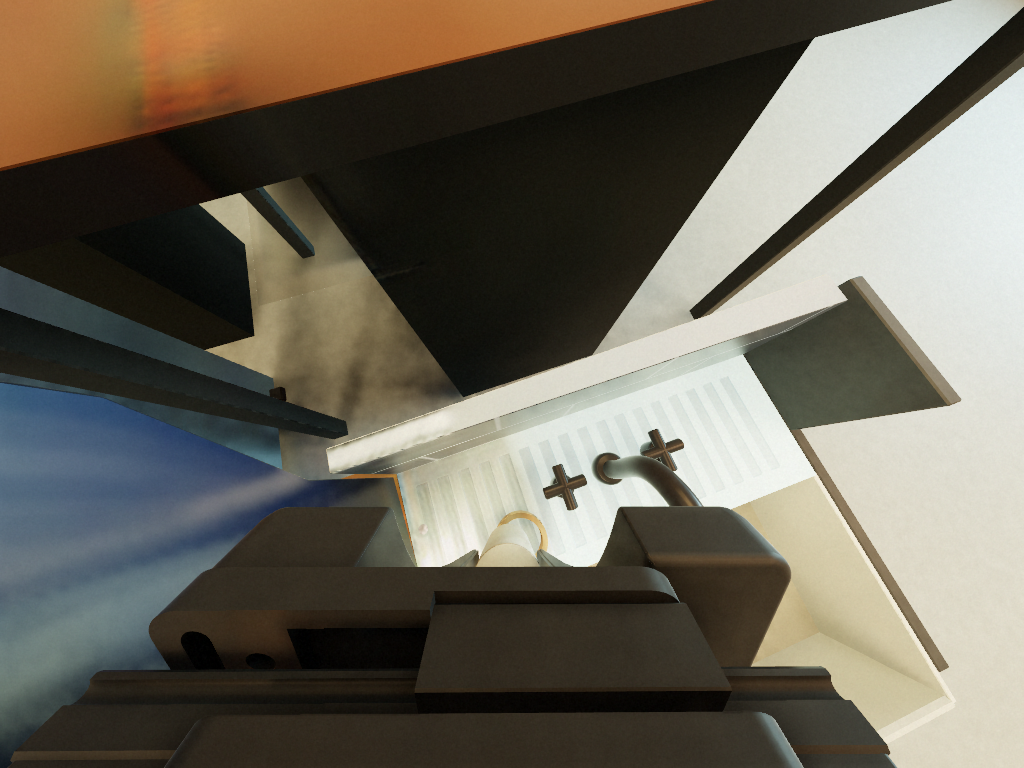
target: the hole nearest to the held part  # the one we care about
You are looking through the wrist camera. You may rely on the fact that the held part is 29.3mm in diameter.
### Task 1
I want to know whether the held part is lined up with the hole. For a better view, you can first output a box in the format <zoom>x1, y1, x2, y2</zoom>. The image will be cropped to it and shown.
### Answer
<zoom>460, 490, 570, 600</zoom>
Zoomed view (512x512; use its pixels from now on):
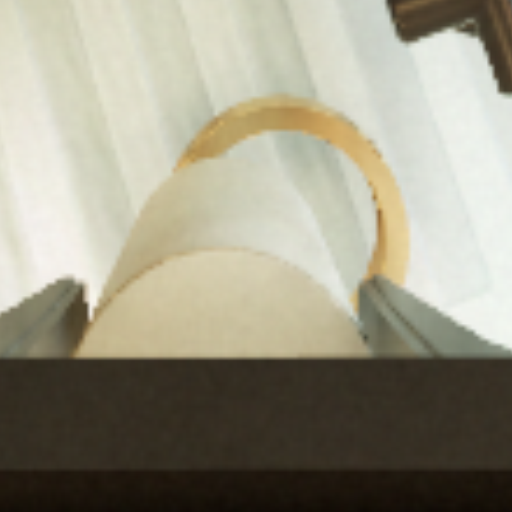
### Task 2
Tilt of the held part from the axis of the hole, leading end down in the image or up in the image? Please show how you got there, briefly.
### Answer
Leading end at [225, 266]
50 mm back along its center line: [224, 340]
If it were straight, that would be at [224, 370]
The difference has a component of 30.3 px up in the image
At about 10.08 px/mm, that's 30.3 / 10.08 = 3.0 mm
Its rear end leans asin(3.0 / 50) = 3° that way, so its leading end points down in the image
Answer: Down
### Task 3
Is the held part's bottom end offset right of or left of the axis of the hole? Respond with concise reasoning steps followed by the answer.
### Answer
Leading end at [225, 266], hole at [285, 240]
Gap along the axis ≈ 20.8 mm
Pushed straight in, it lands at [225, 236]
Its miss has a component of 59.8 px left
Scale that way ≈ 6.2 px/mm
Offset = 59.8 / 6.2 = 9.6 mm
Answer: Left
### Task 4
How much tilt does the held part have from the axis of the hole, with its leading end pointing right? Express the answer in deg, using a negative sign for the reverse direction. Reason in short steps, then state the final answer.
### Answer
Leading end at [225, 266]
50 mm back along its center line: [224, 340]
If it were straight, that would be at [224, 370]
The difference has a component of 0.5 px left
At about 8.88 px/mm, that's 0.5 / 8.88 = 0.1 mm
Its rear end leans asin(0.1 / 50) = 0° that way
Answer: 0
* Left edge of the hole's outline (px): [183, 240]
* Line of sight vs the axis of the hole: 11°
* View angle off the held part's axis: 8°
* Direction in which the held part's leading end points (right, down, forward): [-0.01, 0.35, 0.94]
